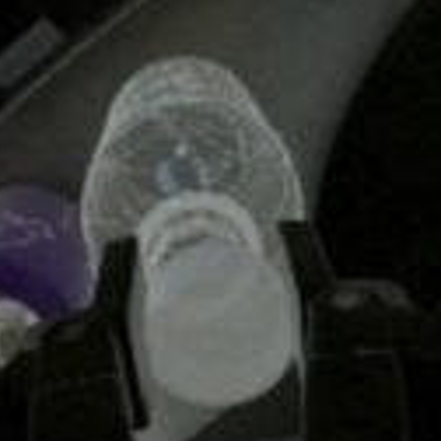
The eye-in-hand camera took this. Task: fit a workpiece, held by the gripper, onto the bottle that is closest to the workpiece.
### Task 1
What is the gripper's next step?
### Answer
Tilt the workpiece's rear end 2° to the right and 4° nearer to the camera, pivoting on its leading end. Shift the workpiece 2.6 mm to the left and 3.4 mm further from the camera. Then push it straight on.

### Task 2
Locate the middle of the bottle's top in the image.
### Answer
[200, 274]

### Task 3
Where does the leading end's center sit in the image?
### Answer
[217, 310]

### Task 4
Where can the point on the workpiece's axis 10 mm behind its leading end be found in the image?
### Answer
[218, 334]

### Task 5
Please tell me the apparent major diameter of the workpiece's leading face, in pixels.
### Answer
148

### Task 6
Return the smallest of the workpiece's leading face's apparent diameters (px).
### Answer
132

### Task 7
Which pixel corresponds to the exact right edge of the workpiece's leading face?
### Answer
[291, 301]

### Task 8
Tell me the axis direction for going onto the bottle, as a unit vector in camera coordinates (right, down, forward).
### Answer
[-0.10, -0.39, 0.91]

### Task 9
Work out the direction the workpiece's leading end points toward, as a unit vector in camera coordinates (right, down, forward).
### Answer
[-0.06, -0.46, 0.89]

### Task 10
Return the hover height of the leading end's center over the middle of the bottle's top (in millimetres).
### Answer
30.4

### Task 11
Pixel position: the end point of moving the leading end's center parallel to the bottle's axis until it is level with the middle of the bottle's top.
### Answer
[209, 259]

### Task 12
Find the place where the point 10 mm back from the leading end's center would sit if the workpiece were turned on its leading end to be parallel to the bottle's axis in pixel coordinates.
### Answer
[220, 330]
